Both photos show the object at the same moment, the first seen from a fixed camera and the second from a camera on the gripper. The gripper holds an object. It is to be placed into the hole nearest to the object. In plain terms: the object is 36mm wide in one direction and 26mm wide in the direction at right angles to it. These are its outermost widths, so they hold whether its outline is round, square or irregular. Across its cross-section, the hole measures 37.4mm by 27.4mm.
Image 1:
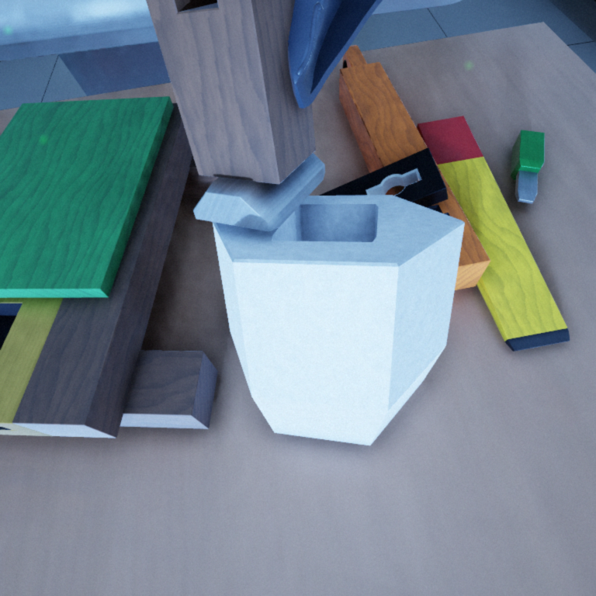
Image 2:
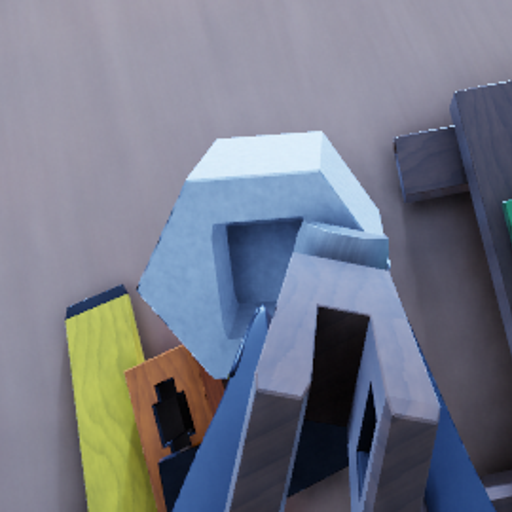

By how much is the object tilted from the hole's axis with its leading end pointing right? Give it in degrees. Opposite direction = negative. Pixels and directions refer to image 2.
2

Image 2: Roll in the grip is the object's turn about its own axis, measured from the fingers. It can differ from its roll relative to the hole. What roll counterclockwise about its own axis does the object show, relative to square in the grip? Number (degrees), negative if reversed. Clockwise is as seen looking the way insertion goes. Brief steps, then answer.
Across its leading end, its midline runs from x=287, y=281 to x=377, y=298
Square in the fingers, that would run from x=286, y=292 to x=378, y=288
So it's rolled about 13° clockwise
Final answer: -13

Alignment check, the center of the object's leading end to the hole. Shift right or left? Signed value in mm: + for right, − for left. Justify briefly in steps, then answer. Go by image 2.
Leading end at x=332, y=290, hole at x=264, y=279
Gap along the axis ≈ 6.5 mm
Pushed straight in, it lands at x=332, y=277
Its miss has a component of 67.4 px right
Scale that way ≈ 3.42 px/mm
Offset = 67.4 / 3.42 = 19.7 mm
Final answer: -19.7

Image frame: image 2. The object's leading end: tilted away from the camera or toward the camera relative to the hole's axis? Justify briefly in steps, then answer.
Leading end at x=332, y=290
50 mm back along its center line: x=332, y=374
If it were straight, that would be at x=333, y=438
The difference has a component of 56.7 px toward the camera
At about 4.59 px/mm, that's 56.7 / 4.59 = 12.4 mm
Its tail end leans asin(12.4 / 50) = 14° that way, so its leading end points away from the camera
Final answer: Away

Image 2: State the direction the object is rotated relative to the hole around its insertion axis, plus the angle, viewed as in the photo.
clockwise, 16°

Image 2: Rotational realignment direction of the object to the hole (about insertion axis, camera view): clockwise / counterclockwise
counterclockwise
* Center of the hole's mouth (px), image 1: x=330, y=220
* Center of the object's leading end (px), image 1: x=264, y=197
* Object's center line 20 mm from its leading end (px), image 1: x=251, y=128
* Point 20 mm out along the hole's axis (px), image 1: x=328, y=147
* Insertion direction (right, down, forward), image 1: [0.05, 0.88, 0.46]
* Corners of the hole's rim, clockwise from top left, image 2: x=209, y=224, x=306, y=216, x=316, y=331, x=224, y=340
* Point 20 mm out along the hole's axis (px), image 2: x=254, y=321
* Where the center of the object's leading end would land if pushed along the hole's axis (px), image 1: x=266, y=218

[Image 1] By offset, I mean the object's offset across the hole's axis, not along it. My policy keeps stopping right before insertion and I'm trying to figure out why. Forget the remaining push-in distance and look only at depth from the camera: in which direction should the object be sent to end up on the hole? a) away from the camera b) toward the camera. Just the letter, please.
b

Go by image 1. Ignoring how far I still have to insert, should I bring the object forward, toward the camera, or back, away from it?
I should bring it forward.

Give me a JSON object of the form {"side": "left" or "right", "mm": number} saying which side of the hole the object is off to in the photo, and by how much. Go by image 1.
{"side": "left", "mm": 19.0}
